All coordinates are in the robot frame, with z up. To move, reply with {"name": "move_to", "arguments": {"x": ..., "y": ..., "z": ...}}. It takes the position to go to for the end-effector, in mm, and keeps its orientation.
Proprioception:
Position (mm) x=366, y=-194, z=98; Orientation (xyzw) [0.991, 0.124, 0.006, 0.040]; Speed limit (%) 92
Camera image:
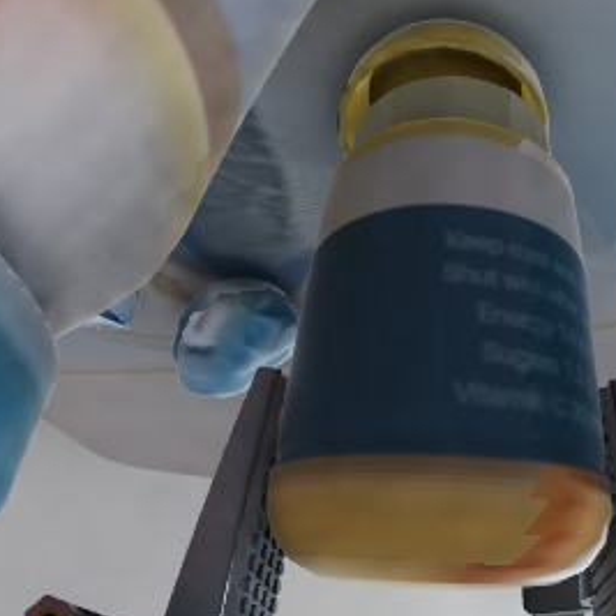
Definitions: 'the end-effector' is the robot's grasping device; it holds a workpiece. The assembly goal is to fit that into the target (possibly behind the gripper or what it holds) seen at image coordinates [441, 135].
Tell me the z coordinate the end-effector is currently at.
98
